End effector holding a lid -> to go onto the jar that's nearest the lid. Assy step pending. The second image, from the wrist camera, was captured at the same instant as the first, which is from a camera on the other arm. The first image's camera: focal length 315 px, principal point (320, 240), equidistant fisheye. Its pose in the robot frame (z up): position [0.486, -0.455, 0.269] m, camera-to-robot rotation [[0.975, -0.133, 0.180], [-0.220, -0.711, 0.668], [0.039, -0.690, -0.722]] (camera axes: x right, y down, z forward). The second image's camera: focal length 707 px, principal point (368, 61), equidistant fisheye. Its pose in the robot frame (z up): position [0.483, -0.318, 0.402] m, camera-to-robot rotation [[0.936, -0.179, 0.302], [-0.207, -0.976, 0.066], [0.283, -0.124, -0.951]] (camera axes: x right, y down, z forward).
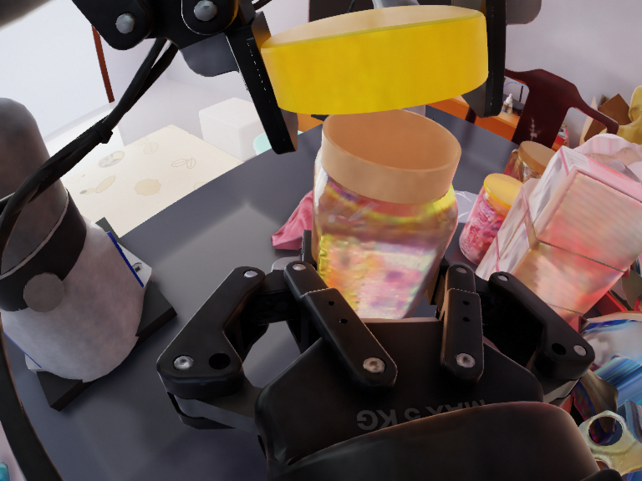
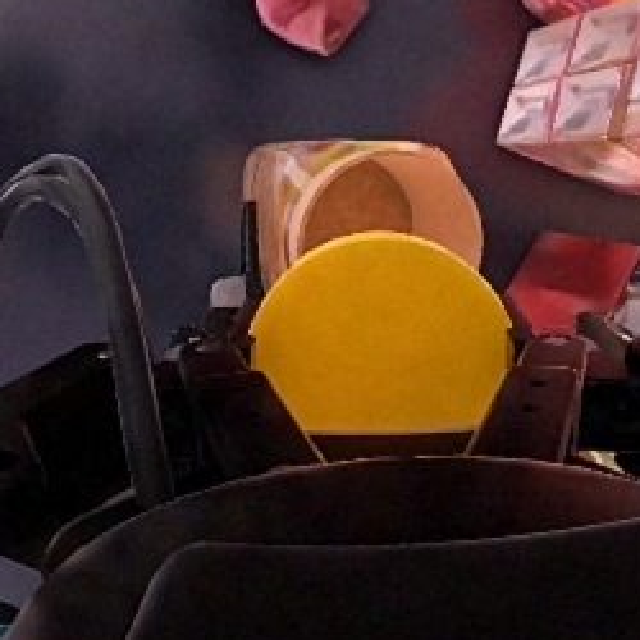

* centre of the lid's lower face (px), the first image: (378, 71)
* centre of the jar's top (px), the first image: (393, 131)
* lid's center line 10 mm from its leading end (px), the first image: (371, 37)
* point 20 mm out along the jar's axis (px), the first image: (401, 82)
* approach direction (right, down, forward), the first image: [-0.04, 0.69, 0.72]
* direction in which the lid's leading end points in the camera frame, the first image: [0.24, 0.70, 0.68]
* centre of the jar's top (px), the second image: (394, 246)
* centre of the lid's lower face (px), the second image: (379, 354)
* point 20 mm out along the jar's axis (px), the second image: (419, 256)
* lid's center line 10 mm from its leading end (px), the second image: (381, 365)
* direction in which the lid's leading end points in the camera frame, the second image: [-0.01, 0.16, 0.99]
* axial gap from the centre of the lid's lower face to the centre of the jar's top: 29 mm
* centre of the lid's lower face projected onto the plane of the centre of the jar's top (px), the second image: (348, 326)
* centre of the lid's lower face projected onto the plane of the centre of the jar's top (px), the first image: (366, 159)

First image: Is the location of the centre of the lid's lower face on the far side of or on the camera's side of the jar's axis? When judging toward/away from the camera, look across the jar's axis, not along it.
camera's side

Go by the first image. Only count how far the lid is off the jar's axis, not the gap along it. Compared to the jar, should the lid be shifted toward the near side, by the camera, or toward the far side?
Toward the far side, 24 mm.

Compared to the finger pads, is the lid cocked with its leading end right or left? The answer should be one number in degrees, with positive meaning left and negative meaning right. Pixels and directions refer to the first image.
0.2

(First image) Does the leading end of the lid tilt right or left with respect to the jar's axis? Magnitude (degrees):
15.9° right

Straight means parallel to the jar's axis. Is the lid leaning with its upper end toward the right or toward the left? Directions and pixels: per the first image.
Its upper end is leaning toward the left.

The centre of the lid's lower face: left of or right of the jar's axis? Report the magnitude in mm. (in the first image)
8 mm left
